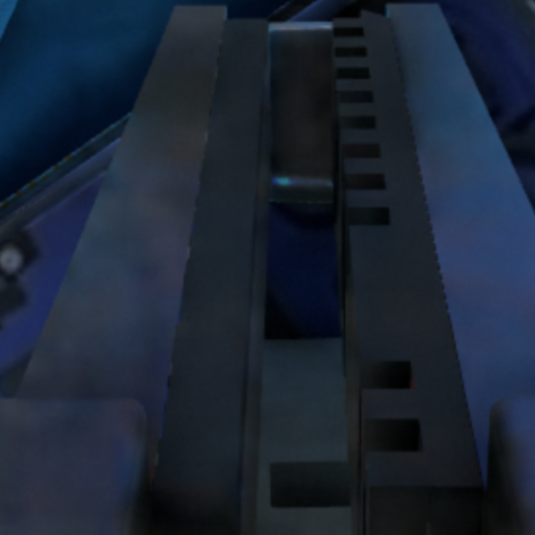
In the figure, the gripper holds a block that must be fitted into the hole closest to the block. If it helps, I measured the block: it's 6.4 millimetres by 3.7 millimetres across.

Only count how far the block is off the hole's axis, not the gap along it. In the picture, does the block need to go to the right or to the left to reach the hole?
It needs to go to the right.

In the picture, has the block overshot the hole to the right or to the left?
It has overshot to the left.

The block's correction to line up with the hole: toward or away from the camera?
Toward

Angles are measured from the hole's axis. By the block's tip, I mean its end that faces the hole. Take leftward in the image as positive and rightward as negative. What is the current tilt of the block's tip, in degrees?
2°
